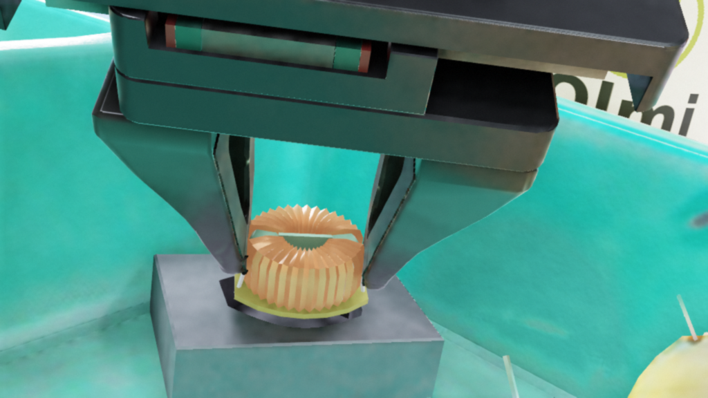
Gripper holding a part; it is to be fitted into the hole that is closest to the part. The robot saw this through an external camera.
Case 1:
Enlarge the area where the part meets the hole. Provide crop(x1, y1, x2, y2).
crop(180, 140, 420, 380)
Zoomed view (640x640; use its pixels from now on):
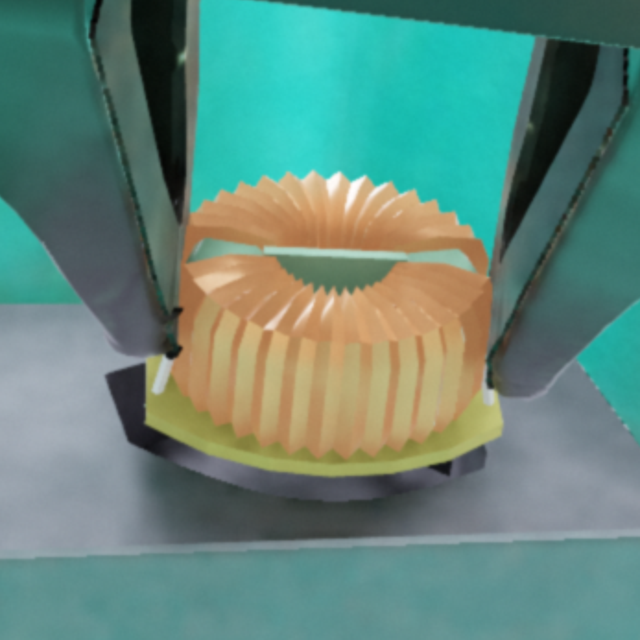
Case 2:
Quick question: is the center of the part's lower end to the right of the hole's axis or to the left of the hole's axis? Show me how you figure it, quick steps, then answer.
Lower end at [316, 387], hole at [303, 416]
Gap along the axis ≈ 4.4 mm
Pushed straight in, it lands at [310, 428]
Its miss has a component of 8.3 px to the right
Scale that way ≈ 10.53 px/mm
Offset = 8.3 / 10.53 = 0.8 mm
Final answer: Right
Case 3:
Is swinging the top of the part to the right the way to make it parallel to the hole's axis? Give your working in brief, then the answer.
Lower end at [316, 387]
10 mm back along its center line: [326, 299]
If it were straight, that would be at [330, 291]
The difference has a component of 2.9 px to the left
At about 10.87 px/mm, that's 2.9 / 10.87 = 0.3 mm
Its top leans asin(0.3 / 10) = 2° that way, so its lower end points to the right
Final answer: Yes
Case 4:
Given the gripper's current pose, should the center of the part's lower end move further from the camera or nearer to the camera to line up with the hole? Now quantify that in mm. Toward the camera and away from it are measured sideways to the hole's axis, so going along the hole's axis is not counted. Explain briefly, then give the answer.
Lower end at [316, 387], hole at [303, 416]
Gap along the axis ≈ 4.4 mm
Pushed straight in, it lands at [310, 428]
Its miss has a component of 11.2 px nearer to the camera
Scale that way ≈ 4.99 px/mm
Offset = 11.2 / 4.99 = 2.2 mm
Final answer: Further, 2.2 mm
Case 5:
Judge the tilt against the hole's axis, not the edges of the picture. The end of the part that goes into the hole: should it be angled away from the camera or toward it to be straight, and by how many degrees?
Toward the camera, 9°
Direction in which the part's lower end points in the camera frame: [-0.12, 0.86, 0.50]
